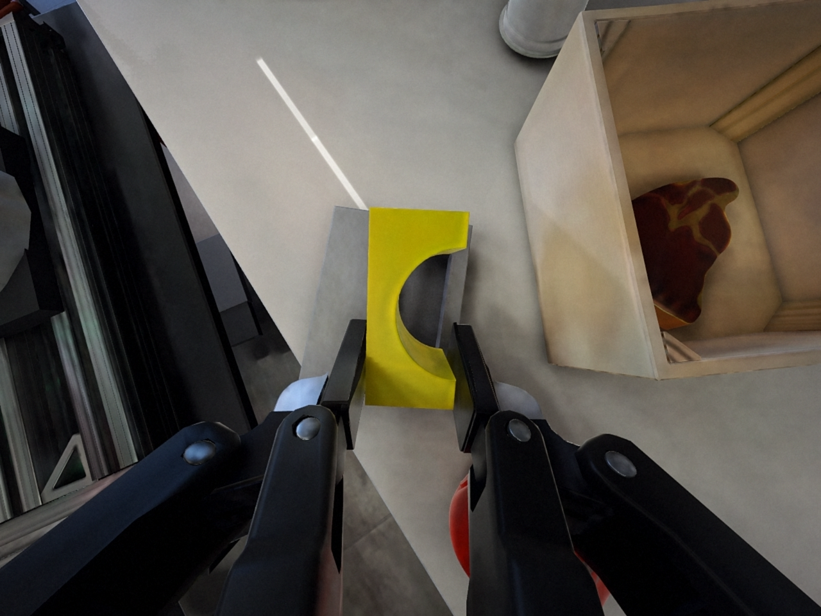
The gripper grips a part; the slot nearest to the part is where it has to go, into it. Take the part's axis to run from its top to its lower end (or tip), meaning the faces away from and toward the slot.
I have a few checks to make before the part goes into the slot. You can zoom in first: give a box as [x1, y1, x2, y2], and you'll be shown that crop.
[280, 180, 520, 420]
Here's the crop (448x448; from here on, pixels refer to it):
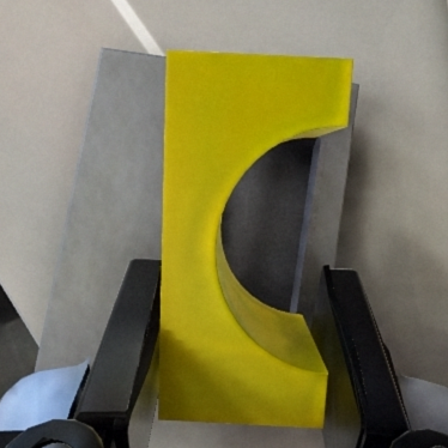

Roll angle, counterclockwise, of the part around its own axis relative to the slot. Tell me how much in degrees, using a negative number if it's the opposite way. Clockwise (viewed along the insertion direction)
+6.1

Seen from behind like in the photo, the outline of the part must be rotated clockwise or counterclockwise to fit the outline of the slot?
clockwise
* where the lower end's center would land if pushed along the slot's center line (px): (246, 232)
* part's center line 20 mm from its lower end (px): (247, 239)
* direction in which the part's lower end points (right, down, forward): [-0.01, -0.16, 0.99]
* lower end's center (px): (245, 225)

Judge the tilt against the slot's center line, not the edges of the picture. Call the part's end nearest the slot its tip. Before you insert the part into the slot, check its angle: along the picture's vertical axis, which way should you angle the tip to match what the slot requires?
Down

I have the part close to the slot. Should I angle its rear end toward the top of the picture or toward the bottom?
Top
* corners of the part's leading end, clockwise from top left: (187, 84), (317, 91), (298, 354), (179, 349)

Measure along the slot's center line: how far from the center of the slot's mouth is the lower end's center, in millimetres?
Hard to tell from nearly end-on: roughly 0 to 13 mm. A look from the side would settle it.
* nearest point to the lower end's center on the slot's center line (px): (247, 224)

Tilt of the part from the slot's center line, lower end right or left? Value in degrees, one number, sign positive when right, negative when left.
-1.6

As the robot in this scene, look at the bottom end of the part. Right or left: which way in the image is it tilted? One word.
left
